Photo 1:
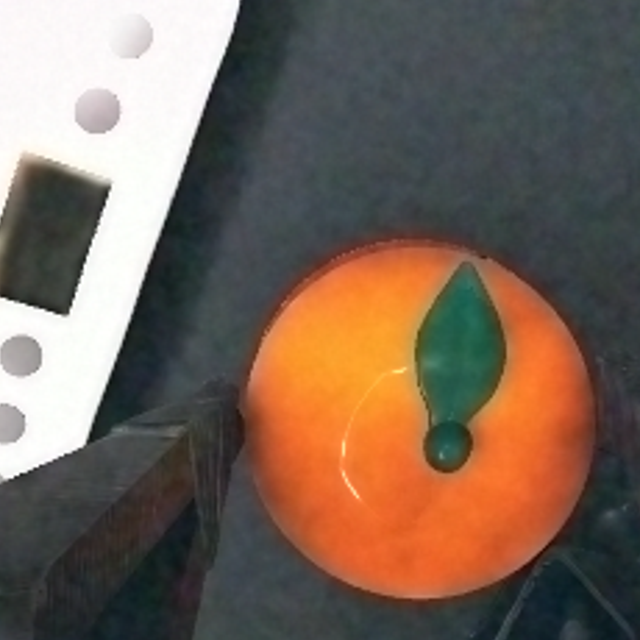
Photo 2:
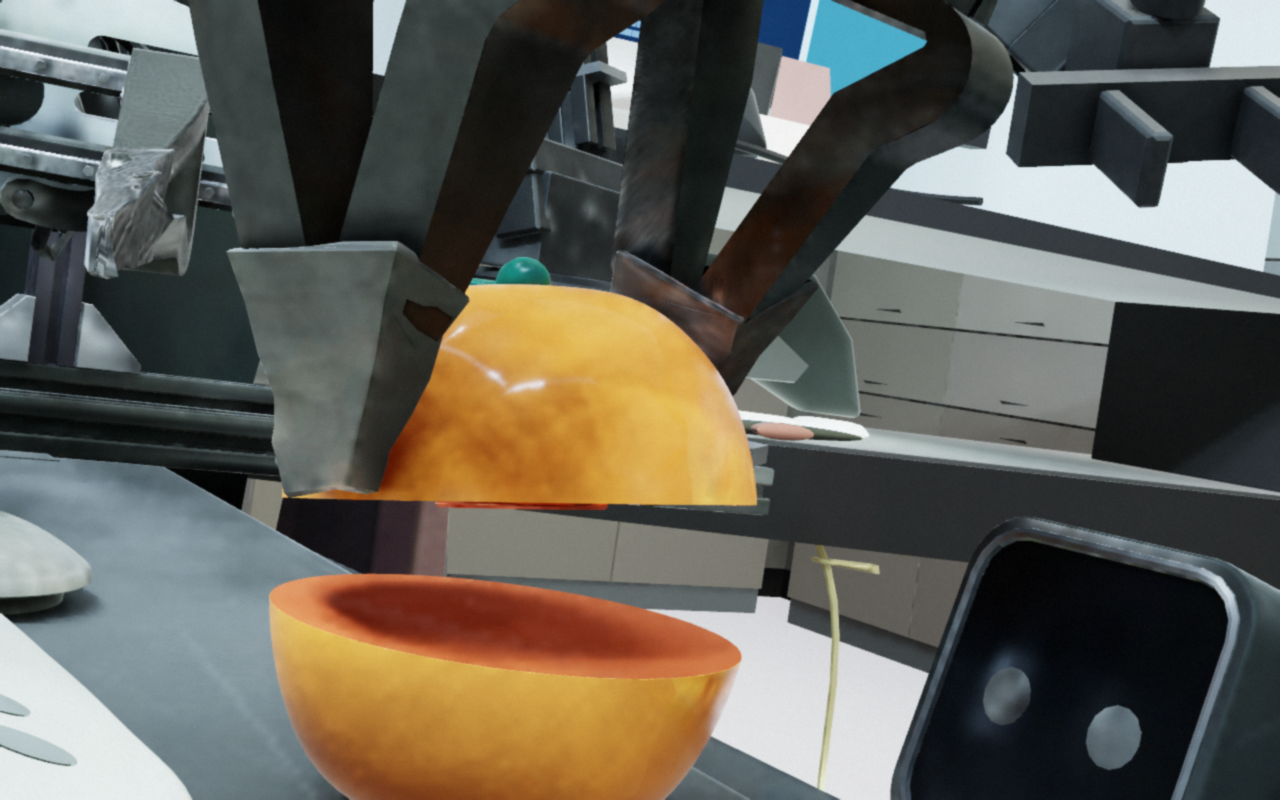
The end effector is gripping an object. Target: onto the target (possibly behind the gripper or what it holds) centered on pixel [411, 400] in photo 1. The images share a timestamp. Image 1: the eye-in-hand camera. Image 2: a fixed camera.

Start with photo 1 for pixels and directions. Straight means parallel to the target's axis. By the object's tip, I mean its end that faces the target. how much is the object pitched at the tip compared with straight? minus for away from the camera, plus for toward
-8°
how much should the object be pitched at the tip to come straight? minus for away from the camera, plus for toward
+8°
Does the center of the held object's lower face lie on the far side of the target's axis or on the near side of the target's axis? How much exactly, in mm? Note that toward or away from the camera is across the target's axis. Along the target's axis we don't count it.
Near side, 0.4 mm
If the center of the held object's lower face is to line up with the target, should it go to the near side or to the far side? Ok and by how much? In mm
Far side, 0.4 mm
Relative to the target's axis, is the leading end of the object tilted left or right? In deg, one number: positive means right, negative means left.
-3
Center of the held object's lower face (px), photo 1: (419, 422)
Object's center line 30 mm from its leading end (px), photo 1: (441, 457)
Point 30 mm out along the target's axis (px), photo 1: (429, 456)
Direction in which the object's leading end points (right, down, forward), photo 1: [-0.10, -0.10, 0.99]
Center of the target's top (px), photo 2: (508, 620)
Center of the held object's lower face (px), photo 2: (521, 508)
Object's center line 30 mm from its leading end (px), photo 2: (526, 273)
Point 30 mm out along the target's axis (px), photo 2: (541, 387)
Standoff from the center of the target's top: 14.4 mm
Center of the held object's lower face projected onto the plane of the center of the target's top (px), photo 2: (505, 619)
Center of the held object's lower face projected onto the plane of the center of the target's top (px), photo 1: (411, 398)
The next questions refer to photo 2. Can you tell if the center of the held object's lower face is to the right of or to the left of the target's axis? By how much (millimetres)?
Left, 0.3 mm
